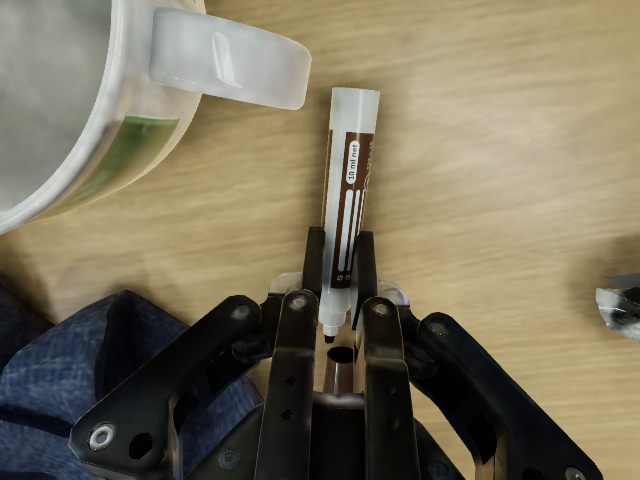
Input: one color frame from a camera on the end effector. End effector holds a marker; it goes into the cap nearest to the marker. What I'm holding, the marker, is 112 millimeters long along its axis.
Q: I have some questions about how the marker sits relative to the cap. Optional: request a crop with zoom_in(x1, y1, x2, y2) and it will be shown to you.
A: zoom_in(270, 260, 390, 380)
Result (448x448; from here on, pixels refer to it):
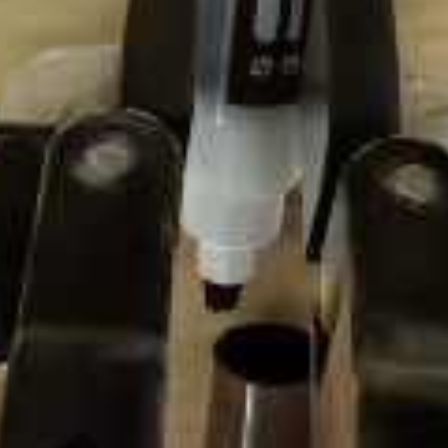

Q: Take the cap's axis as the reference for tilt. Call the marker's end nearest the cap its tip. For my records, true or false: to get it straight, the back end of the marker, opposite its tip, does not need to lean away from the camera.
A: False

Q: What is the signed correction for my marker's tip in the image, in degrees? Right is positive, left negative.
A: 3°

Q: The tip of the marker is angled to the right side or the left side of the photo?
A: It is angled to the left side.
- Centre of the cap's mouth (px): [271, 352]
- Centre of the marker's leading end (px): [222, 314]
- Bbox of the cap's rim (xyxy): [216, 323, 326, 383]
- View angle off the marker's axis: 57°
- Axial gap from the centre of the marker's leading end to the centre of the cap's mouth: 4.8 mm
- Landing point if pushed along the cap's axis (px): [220, 348]
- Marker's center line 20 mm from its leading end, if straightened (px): [228, 169]
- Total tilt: 4°
